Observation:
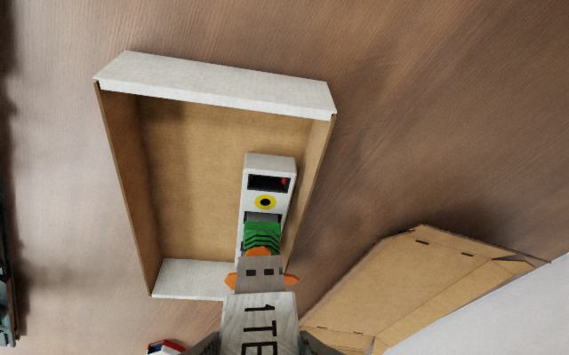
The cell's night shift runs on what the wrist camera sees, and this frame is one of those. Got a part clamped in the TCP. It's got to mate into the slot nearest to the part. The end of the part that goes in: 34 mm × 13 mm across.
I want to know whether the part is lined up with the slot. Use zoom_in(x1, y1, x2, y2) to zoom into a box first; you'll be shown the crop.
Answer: zoom_in(130, 90, 390, 350)
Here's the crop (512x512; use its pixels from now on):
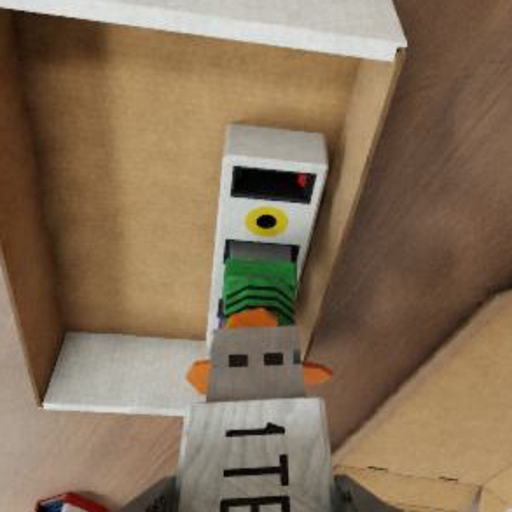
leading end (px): (256, 337)
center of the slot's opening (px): (272, 185)
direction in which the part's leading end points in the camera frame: [-0.07, -0.48, 0.87]
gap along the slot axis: 91.3 mm
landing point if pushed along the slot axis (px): (261, 184)
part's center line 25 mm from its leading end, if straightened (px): (254, 396)

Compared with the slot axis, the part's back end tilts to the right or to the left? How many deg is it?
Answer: 1.6° right

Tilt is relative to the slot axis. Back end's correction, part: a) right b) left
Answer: b

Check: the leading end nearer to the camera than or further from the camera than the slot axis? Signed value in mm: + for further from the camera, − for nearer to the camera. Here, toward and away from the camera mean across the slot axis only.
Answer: -0.7

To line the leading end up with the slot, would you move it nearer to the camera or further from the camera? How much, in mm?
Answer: 0.7 mm further

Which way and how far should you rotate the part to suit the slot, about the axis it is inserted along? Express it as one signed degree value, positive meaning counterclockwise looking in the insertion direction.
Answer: -7.8°

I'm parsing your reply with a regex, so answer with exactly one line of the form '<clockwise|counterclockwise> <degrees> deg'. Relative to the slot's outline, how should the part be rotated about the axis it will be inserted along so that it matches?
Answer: clockwise 7.8 deg

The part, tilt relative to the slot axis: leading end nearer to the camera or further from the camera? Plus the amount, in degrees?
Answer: 12.3° further
